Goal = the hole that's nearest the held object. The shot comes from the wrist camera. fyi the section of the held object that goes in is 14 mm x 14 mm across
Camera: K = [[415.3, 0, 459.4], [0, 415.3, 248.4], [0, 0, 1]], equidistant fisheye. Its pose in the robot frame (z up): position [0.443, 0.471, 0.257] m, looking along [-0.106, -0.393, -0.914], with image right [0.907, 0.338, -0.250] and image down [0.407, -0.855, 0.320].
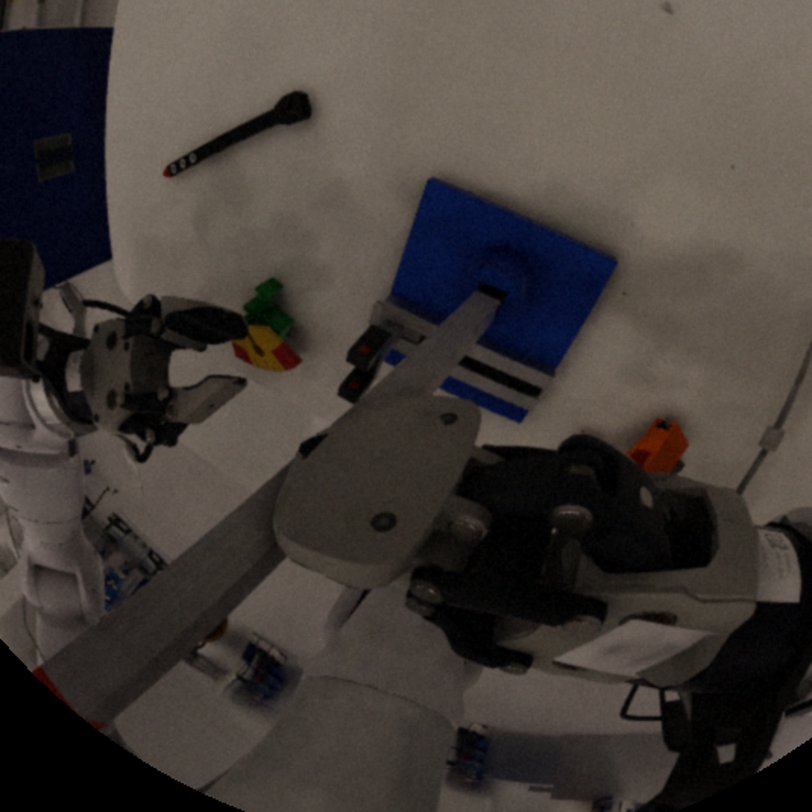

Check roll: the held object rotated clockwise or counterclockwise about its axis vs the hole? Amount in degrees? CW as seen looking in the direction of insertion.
5 degrees counterclockwise
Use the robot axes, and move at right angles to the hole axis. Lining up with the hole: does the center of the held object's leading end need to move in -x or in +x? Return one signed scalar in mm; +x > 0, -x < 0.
+0.5
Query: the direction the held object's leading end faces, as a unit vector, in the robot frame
[0.16, 0.00, -0.99]
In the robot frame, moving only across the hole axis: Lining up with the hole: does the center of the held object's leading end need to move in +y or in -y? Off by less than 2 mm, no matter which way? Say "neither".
neither
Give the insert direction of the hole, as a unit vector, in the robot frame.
[0.00, 0.00, -1.00]
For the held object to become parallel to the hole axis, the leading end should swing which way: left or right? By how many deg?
9 degrees left
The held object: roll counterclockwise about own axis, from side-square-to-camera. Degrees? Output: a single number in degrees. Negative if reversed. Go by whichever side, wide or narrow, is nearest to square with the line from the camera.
+21
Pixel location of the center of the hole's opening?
[488, 298]
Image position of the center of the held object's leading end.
[484, 306]
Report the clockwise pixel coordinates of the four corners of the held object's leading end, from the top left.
[476, 289], [500, 300], [492, 322], [469, 311]
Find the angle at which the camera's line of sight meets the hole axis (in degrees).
28
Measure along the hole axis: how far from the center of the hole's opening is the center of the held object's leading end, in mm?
9.7 mm
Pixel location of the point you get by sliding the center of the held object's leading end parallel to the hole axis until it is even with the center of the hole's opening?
[487, 298]
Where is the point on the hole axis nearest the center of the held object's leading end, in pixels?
[485, 306]
